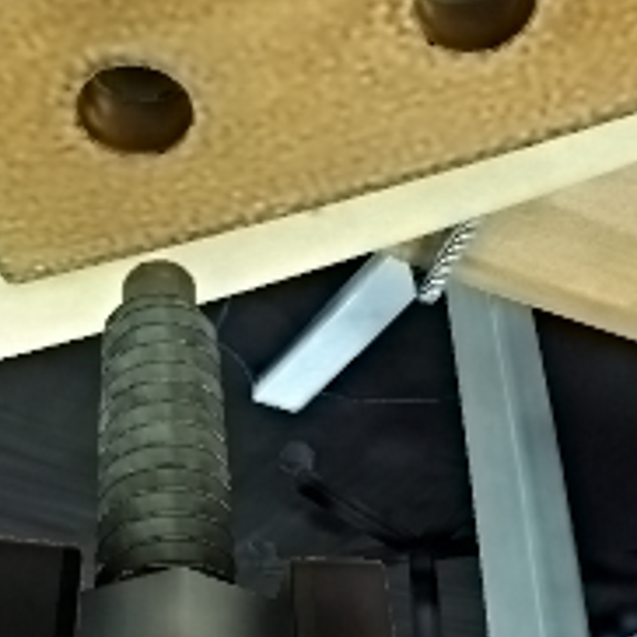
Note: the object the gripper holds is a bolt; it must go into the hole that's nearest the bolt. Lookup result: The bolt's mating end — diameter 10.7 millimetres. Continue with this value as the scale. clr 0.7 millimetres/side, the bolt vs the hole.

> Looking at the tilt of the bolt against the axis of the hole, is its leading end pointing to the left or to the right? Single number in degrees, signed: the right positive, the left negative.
-3
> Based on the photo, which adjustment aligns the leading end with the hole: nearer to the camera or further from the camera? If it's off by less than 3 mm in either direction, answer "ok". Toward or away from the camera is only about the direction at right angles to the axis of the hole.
nearer
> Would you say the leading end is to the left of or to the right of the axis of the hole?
right
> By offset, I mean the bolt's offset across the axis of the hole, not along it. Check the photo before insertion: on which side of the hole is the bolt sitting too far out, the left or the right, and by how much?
The right, 4.0 mm
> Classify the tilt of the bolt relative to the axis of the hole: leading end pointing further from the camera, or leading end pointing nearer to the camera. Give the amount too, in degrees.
10° further
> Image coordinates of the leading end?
[158, 284]
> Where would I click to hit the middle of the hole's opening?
[134, 113]
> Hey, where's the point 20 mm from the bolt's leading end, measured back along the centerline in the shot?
[162, 433]
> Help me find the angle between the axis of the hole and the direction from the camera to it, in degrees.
42
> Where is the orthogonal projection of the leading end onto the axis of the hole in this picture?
[123, 215]
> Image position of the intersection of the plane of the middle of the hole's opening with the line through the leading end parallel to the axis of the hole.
[166, 183]
